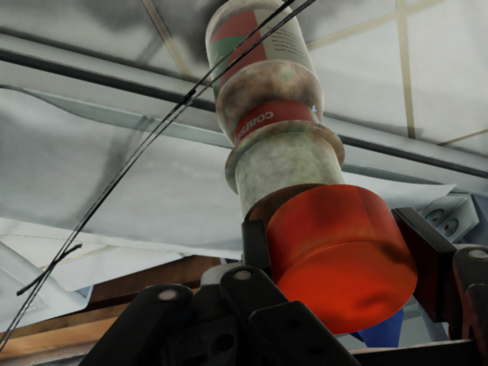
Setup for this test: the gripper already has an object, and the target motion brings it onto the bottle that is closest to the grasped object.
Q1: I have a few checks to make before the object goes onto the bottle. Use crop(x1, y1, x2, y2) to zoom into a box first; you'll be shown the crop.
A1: crop(140, 76, 430, 366)
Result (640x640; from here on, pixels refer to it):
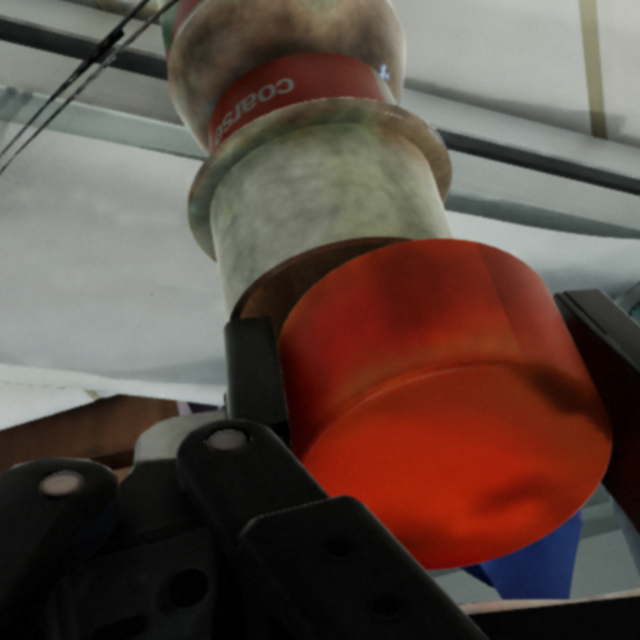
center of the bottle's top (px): (349,315)
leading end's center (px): (415,348)
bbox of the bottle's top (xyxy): [227, 236, 469, 382]
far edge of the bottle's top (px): (368,376)
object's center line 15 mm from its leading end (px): (438,423)
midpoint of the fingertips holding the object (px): (410,356)
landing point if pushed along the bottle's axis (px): (403,308)
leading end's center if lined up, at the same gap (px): (359,356)

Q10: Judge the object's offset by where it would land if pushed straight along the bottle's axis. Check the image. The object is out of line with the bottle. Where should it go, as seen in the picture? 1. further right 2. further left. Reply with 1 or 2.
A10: 2

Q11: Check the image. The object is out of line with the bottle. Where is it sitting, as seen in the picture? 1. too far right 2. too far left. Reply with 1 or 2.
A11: 1

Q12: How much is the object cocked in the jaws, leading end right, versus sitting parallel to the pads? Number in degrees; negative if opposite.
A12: -1

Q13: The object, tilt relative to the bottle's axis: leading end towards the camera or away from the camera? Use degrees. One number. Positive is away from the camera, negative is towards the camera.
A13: 13

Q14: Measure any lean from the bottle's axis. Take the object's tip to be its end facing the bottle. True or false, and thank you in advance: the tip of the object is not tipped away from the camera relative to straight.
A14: False
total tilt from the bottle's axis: 13°
